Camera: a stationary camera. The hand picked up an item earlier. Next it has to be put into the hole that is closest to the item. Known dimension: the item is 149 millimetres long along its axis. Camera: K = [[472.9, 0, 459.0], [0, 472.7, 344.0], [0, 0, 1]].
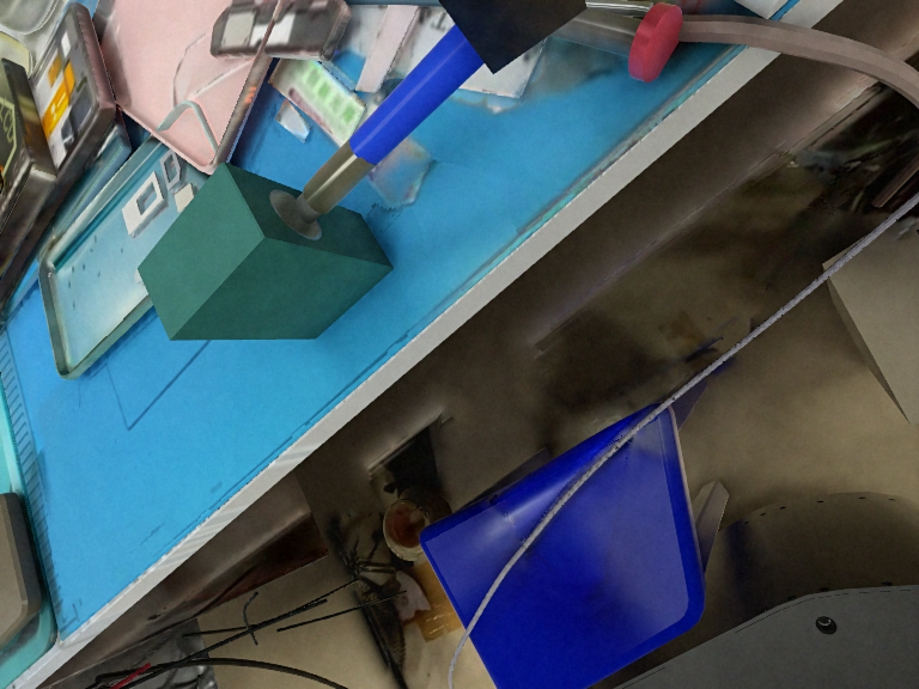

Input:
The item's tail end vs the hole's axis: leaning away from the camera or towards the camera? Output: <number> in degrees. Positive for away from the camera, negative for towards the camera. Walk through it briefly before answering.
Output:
If it were straight, the item would be seen about 66° from end-on
It's seen about 48° from end-on
Its tail end leans 66 - 48 = 18° towards the camera, so its leading end points away from the camera
So: -18
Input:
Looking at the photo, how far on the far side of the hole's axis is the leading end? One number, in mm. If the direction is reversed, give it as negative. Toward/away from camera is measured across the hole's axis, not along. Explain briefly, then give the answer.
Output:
Leading end at [305, 210], hole at [296, 214]
Gap along the axis ≈ 1.8 mm
Pushed straight in, it lands at [301, 214]
Its miss has a component of 3.2 px away from the camera
Scale that way ≈ 1.55 px/mm
Offset = 3.2 / 1.55 = 2.1 mm
So: 2.1
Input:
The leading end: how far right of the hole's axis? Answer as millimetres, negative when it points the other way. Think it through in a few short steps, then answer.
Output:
Leading end at [305, 210], hole at [296, 214]
Gap along the axis ≈ 1.8 mm
Pushed straight in, it lands at [301, 214]
Its miss has a component of 3.3 px right
Scale that way ≈ 4.0 px/mm
Offset = 3.3 / 4.0 = 0.8 mm
So: 0.8
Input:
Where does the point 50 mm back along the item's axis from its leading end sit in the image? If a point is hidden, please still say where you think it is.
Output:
[429, 84]
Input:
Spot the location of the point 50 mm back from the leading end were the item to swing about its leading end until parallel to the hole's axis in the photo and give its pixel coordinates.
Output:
[438, 68]
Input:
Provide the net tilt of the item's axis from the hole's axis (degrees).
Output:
18°
